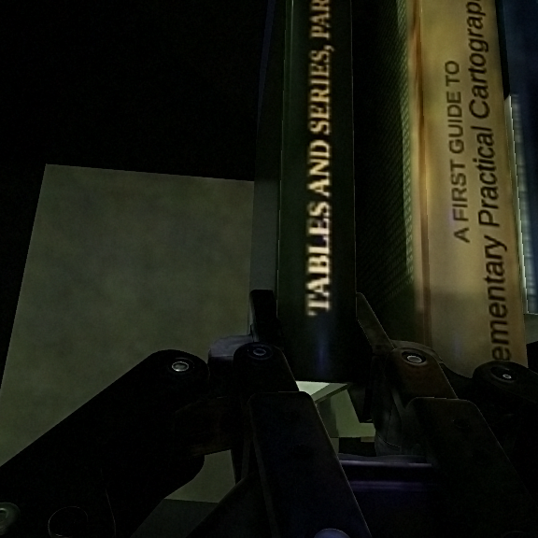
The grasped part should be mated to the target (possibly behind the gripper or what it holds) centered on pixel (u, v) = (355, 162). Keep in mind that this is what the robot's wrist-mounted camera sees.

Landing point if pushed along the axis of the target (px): [352, 161]
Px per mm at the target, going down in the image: 2.2

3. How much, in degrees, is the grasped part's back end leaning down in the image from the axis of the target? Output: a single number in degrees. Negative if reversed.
1

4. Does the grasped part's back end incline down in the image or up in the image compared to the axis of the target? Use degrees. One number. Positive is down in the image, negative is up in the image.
1
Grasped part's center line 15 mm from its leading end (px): [277, 155]

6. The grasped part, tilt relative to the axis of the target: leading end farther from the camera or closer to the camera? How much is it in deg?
0°
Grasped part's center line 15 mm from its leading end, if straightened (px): [277, 155]

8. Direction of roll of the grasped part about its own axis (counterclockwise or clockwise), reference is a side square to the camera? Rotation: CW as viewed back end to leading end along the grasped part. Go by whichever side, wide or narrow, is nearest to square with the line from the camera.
Counterclockwise

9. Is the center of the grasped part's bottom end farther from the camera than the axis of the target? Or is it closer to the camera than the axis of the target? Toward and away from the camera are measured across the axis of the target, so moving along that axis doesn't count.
Farther

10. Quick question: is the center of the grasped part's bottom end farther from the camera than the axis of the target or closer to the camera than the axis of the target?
Farther
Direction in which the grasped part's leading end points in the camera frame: [1.00, 0.06, 0.01]

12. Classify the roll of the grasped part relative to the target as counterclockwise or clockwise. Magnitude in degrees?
1° counterclockwise
